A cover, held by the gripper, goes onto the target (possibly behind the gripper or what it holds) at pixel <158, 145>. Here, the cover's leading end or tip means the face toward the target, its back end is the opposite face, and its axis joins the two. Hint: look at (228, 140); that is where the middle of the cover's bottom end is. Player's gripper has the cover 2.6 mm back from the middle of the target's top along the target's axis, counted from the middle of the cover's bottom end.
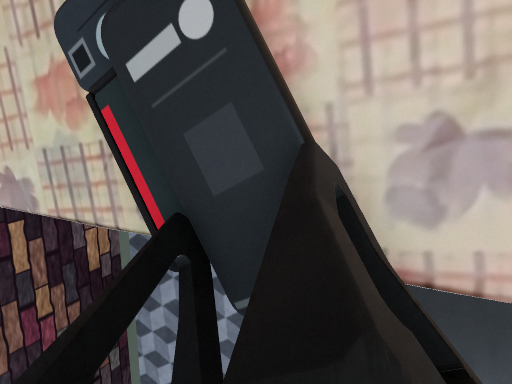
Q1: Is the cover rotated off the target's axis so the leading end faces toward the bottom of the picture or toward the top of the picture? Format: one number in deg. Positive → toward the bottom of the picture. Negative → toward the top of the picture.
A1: -1
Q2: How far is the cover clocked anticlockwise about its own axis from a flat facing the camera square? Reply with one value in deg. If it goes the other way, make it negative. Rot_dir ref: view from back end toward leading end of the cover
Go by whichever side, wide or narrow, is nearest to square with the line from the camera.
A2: 18
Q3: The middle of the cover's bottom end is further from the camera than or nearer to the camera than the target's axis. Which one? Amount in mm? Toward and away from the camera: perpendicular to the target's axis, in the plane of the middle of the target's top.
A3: nearer, 32.7 mm
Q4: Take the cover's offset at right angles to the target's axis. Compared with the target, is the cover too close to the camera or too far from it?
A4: Too close
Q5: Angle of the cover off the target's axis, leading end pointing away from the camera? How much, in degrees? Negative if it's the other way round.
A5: 1
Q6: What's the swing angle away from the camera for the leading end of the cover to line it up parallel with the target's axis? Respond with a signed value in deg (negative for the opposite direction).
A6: -1
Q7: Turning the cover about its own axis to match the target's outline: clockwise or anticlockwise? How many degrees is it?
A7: 0 degrees
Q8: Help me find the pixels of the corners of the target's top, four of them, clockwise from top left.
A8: (92, 95), (155, 38), (235, 202), (161, 239)
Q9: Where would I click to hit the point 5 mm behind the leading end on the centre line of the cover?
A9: (220, 141)
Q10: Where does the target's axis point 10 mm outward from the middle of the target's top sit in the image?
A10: (139, 147)
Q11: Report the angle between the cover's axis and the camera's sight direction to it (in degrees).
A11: 31 degrees
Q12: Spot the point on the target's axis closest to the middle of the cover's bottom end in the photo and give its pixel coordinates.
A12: (153, 145)
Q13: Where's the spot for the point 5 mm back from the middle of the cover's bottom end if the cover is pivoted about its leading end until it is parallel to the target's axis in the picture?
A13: (220, 141)
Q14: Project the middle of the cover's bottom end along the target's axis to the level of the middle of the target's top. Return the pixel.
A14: (232, 139)
